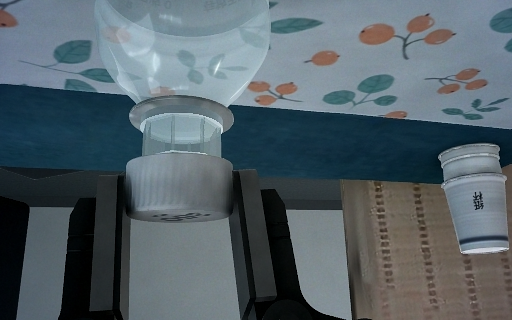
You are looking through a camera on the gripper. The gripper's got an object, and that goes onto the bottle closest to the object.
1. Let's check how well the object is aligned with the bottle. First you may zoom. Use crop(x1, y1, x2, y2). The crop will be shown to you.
crop(100, 100, 260, 260)
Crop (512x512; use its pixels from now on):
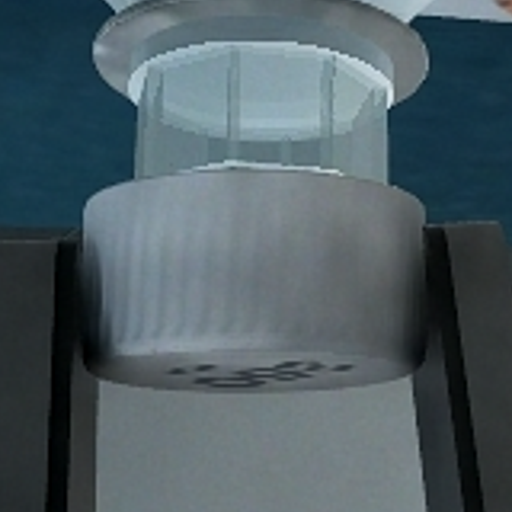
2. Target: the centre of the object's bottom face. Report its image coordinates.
(257,210)
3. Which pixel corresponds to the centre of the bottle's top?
(259,204)
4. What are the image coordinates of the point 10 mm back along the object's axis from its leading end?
(256,322)
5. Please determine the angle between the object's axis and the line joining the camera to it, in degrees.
76°
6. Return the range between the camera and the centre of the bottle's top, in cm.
15.3 cm
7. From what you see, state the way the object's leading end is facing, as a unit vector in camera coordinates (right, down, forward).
[-0.03, -0.97, 0.24]
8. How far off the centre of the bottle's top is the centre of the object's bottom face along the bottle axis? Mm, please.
4.0 mm
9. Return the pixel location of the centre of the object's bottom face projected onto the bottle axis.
(258,244)
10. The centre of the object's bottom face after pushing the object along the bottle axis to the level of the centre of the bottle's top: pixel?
(258,168)
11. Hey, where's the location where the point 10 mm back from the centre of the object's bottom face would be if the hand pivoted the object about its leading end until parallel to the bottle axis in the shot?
(254,320)
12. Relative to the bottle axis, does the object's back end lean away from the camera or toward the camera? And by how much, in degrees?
away, 5°
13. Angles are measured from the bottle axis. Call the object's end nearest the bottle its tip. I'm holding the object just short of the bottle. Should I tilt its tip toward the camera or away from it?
Away from the camera.
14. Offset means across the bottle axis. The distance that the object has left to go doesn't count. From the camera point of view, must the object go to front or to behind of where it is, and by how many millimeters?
To behind, 10.1 mm
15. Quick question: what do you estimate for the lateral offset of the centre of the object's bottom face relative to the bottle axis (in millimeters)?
10.1 mm
